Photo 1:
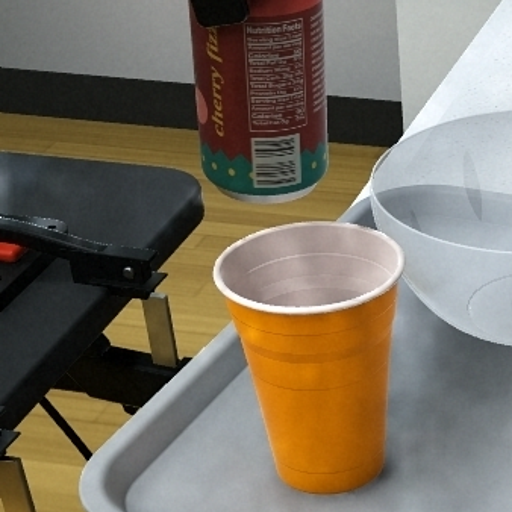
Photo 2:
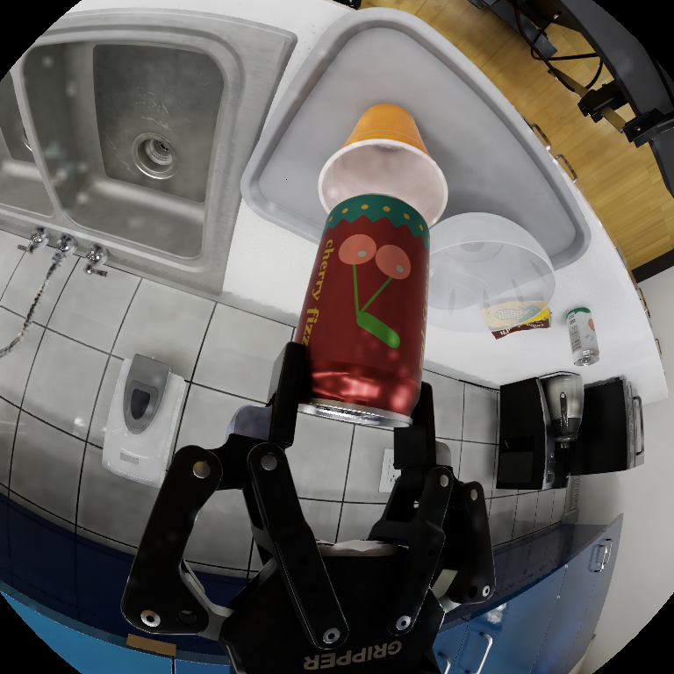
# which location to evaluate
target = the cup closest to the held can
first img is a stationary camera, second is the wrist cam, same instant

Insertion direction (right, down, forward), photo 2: [0.15, -0.91, 0.39]

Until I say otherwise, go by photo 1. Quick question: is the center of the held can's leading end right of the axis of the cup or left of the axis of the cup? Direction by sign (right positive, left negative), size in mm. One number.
-16.1

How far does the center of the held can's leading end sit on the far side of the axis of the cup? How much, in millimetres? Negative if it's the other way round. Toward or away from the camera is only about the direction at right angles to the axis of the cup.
-2.2

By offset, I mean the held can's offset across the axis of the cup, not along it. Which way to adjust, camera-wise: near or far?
Far.
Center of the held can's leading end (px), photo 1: (266, 181)

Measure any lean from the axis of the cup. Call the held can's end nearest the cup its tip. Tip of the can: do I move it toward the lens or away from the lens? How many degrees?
Toward the lens, 2°

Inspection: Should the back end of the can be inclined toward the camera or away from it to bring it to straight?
The back end should be inclined 2° away from the camera.
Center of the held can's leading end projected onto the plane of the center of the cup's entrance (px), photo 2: (382, 178)
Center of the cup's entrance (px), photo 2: (382, 196)
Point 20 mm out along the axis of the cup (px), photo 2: (380, 215)
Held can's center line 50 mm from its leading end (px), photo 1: (260, 79)
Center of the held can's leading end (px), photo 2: (378, 223)
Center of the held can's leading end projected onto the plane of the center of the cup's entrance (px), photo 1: (276, 268)

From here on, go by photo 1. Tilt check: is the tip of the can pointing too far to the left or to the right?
left

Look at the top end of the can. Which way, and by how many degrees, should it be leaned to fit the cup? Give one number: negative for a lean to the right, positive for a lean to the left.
+3°
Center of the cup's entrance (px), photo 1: (309, 263)
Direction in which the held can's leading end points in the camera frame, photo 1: [-0.07, 0.82, 0.58]

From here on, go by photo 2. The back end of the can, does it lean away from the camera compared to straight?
Yes

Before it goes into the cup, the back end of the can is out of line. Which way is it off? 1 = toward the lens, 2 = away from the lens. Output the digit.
2
